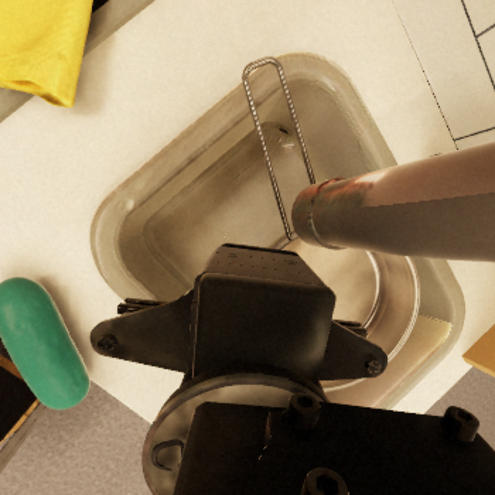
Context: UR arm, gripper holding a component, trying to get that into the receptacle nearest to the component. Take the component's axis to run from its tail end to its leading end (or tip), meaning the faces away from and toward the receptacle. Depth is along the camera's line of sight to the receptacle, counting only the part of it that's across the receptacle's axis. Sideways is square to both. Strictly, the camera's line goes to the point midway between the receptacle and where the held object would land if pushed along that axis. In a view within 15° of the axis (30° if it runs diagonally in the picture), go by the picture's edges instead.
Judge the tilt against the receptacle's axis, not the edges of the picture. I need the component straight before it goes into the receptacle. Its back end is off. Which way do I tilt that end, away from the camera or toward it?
Away from the camera.
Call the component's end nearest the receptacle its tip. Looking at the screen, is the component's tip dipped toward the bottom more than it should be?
No
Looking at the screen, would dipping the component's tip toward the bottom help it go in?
Yes
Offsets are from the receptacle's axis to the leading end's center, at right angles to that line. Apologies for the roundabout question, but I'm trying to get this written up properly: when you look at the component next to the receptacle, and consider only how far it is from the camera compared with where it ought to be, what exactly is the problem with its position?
It's too close to the camera
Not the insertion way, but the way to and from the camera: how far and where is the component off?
9 mm too close to the camera
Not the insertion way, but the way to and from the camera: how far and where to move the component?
9 mm farther from the camera
